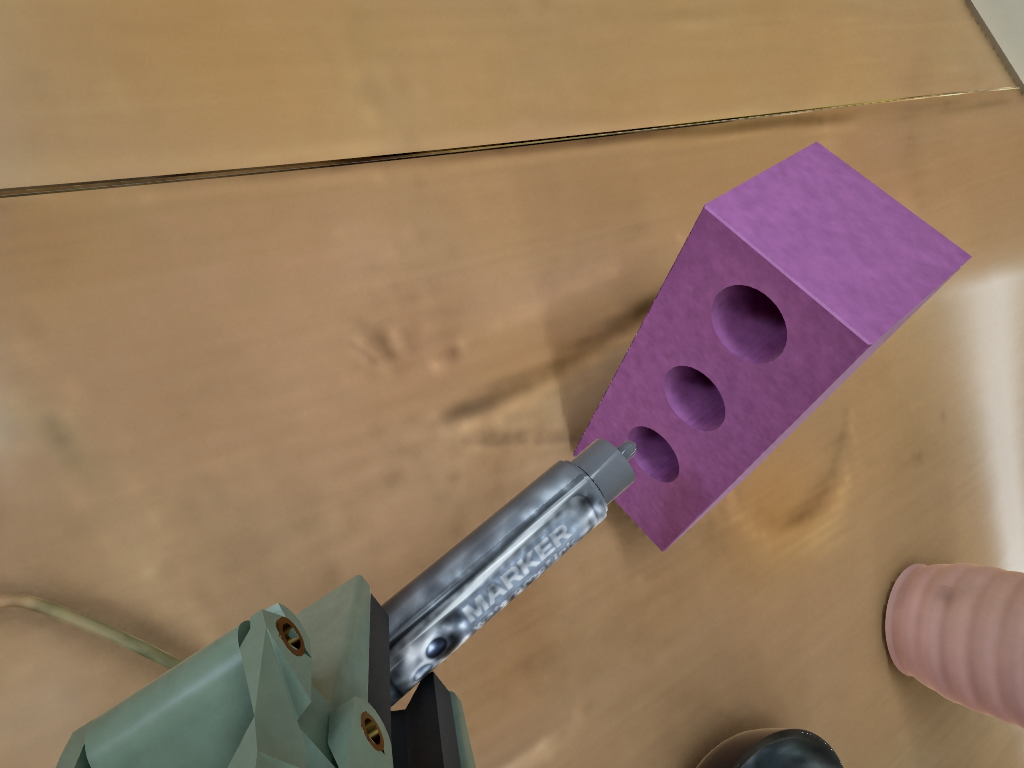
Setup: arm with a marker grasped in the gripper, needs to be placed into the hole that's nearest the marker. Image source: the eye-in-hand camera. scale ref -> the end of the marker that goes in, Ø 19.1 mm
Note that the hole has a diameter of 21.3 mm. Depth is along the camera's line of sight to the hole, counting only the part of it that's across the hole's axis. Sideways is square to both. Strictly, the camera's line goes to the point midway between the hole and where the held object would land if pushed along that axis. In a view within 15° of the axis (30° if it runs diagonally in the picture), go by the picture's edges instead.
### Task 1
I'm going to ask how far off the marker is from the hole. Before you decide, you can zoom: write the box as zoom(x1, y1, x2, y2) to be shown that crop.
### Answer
zoom(440, 240, 790, 590)
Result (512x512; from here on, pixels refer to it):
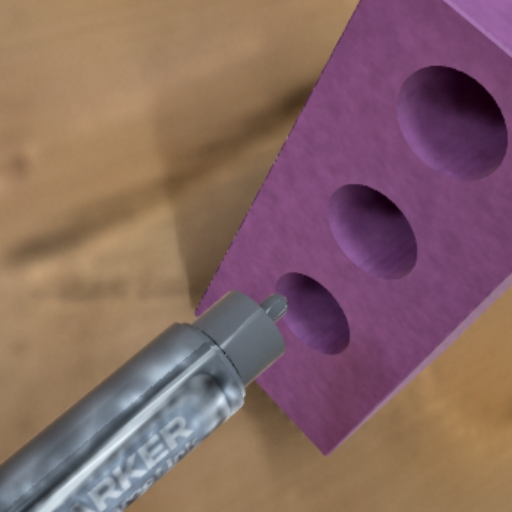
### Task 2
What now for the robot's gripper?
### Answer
Swing the marker's rear end 2.6 degrees up in the image and 11.8 degrees closer to the camera, pivoting on its leading end. Then slide it straight in.
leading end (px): (284, 298)
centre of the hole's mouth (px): (370, 232)
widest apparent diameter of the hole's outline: 110 px
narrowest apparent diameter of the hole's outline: 70 px
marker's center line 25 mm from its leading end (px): (184, 383)
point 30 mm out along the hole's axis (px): (267, 311)
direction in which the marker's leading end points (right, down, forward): [0.76, -0.58, 0.29]
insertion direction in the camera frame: [0.75, -0.47, 0.47]
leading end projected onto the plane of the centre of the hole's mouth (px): (371, 231)
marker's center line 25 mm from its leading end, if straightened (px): (188, 372)
